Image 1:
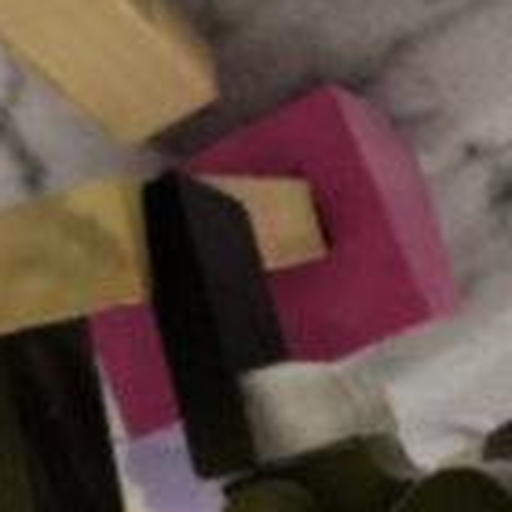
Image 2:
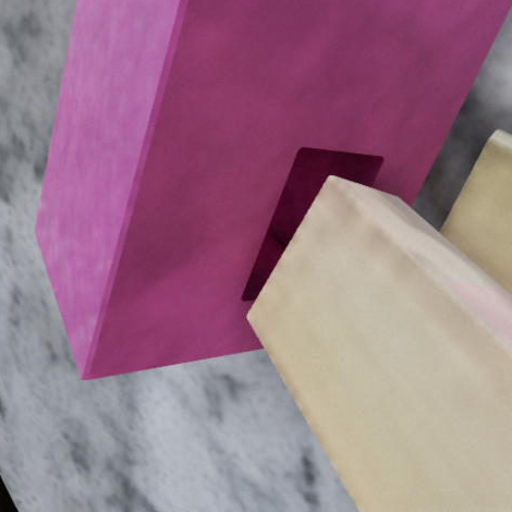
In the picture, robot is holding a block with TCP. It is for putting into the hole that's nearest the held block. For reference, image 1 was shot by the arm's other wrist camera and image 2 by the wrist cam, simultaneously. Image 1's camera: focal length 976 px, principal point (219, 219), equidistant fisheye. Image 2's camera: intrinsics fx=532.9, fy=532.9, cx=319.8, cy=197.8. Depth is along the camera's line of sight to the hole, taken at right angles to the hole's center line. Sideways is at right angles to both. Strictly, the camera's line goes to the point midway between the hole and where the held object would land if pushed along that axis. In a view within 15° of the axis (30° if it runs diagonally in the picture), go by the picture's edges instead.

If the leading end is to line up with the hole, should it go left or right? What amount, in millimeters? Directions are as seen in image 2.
2 mm right
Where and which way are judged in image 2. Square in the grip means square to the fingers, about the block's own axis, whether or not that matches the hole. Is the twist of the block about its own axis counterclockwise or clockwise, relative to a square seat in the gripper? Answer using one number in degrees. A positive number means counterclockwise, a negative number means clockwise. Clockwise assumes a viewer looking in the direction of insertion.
-7
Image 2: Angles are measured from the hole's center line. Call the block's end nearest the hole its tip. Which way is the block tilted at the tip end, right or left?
Right
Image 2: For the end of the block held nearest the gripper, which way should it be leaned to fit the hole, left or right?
right
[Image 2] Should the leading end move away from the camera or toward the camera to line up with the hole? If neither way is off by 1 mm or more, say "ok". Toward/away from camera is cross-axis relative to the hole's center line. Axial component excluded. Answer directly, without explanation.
ok
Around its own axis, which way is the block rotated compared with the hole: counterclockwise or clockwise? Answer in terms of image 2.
Clockwise
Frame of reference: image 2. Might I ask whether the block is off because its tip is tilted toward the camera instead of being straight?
No
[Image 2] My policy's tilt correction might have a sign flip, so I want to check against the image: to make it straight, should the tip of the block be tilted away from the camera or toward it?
The tip should be tilted toward the camera.
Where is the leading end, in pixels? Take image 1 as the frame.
(257, 232)
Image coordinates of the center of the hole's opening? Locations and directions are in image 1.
(258, 232)
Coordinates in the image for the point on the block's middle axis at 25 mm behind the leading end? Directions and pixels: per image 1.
(204, 239)
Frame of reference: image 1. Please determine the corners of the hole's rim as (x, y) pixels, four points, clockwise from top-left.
(187, 221), (300, 165), (334, 244), (217, 297)
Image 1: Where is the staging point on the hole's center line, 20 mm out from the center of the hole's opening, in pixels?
(216, 231)
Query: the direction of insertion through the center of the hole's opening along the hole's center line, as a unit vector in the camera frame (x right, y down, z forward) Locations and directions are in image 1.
[0.40, 0.02, 0.91]
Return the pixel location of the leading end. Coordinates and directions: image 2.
(322, 255)
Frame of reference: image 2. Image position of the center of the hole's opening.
(312, 229)
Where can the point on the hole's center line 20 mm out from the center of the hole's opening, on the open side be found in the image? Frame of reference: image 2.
(396, 318)
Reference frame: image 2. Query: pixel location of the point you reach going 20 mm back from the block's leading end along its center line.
(405, 355)
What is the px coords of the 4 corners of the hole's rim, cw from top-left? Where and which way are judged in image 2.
(299, 146), (385, 156), (323, 292), (239, 301)
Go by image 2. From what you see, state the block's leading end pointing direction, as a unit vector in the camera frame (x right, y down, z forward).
[-0.49, -0.52, 0.70]
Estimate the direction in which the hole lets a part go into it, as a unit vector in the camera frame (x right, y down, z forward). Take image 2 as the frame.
[-0.54, -0.52, 0.66]
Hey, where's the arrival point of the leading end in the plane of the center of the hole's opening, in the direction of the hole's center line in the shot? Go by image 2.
(305, 236)
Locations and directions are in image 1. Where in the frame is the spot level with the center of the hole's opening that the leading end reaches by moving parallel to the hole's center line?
(266, 233)
